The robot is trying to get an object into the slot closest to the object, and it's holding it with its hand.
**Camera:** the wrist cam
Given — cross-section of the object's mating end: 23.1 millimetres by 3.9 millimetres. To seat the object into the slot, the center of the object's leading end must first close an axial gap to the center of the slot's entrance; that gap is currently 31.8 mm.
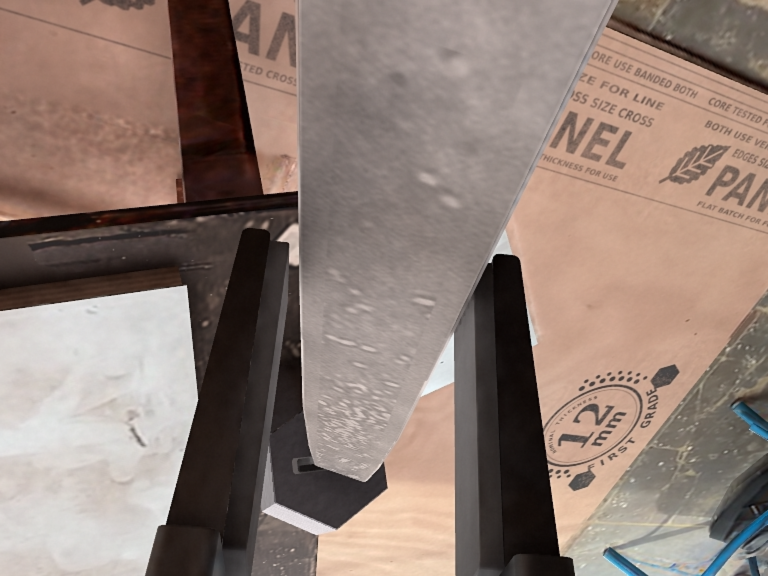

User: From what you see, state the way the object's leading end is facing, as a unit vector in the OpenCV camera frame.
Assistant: [-0.08, 0.38, 0.92]
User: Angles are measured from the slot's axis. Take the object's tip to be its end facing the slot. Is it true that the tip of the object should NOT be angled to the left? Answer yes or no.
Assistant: no
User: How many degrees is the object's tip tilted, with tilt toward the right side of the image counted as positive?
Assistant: 9°
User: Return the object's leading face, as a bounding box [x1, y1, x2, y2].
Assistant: [313, 456, 368, 482]
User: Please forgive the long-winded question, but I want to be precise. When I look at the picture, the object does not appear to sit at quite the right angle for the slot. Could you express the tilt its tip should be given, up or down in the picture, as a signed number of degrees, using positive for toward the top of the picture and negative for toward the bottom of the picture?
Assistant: +4°
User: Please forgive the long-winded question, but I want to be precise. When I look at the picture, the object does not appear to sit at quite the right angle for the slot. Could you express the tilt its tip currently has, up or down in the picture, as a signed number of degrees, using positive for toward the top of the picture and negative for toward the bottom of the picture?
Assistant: -4°
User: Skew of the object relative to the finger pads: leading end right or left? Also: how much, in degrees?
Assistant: 1° right
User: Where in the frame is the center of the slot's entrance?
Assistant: (328, 462)
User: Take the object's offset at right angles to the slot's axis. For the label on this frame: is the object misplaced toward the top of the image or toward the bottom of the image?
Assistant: Bottom
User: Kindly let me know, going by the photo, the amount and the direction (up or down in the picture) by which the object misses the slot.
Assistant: Down, 6 mm
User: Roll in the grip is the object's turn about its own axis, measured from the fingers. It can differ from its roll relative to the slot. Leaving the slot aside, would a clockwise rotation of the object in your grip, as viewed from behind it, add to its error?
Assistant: Yes
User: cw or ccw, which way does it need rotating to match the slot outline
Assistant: ccw
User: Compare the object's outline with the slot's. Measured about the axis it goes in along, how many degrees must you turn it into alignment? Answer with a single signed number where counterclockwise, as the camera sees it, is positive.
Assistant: +27 degrees
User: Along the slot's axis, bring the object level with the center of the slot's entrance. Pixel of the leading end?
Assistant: (325, 478)
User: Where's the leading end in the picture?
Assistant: (341, 469)
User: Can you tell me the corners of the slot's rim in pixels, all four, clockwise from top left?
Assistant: (296, 459), (357, 451), (359, 465), (298, 472)
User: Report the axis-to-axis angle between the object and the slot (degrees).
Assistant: 10
